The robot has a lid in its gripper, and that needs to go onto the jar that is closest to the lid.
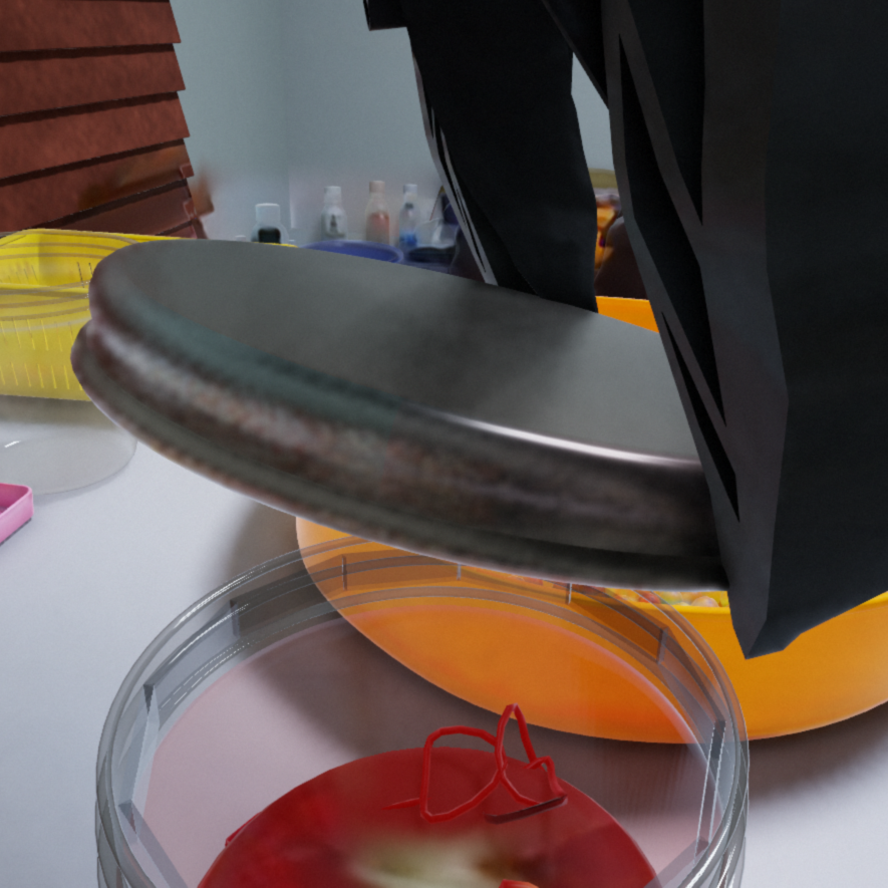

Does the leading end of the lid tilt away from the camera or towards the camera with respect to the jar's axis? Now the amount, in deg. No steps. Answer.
9 deg towards
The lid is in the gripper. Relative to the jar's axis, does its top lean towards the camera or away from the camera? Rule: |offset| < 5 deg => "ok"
away
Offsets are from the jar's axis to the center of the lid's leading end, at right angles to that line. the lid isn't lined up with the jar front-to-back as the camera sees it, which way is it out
back, away from the camera
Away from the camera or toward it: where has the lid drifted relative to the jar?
Away from it
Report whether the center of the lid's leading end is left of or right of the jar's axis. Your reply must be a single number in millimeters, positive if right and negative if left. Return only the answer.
4
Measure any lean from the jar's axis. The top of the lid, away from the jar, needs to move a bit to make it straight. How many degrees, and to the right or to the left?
12° to the left
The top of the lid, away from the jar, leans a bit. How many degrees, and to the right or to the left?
12° to the right
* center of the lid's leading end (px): (475, 411)
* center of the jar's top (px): (433, 690)
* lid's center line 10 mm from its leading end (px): (495, 329)
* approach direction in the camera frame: [-0.05, 0.91, 0.41]
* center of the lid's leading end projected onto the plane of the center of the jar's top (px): (466, 679)
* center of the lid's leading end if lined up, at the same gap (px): (437, 418)
